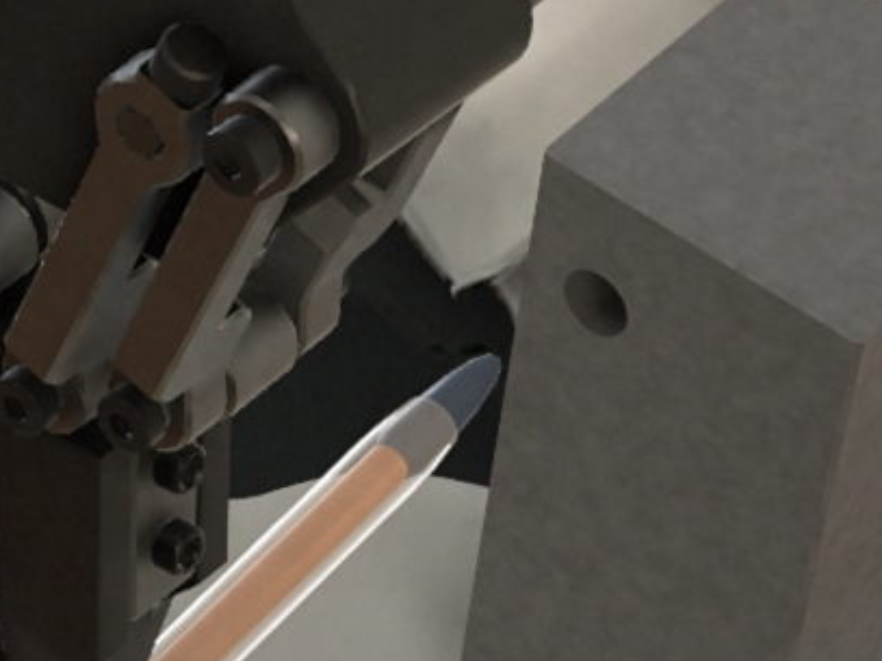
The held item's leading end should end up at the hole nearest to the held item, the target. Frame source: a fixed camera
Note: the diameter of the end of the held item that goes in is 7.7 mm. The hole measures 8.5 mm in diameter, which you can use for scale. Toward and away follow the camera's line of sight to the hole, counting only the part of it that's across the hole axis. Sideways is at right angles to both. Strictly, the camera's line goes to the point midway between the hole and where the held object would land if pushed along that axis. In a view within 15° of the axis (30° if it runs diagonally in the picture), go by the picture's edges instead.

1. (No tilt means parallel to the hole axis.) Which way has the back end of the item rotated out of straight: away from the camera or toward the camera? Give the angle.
Away from the camera, 4.4°
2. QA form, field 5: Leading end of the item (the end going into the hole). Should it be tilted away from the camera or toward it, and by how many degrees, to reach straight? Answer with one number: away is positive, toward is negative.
4.4°
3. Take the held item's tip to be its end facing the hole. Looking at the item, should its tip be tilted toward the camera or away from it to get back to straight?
away
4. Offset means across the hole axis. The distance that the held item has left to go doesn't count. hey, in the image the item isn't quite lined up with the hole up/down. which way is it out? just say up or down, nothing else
up
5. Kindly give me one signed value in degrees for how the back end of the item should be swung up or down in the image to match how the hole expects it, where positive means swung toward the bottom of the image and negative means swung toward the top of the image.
-3.1°
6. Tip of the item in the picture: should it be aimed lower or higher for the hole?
lower
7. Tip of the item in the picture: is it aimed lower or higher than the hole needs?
higher
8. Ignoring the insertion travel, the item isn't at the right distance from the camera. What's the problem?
It's too close to the camera.
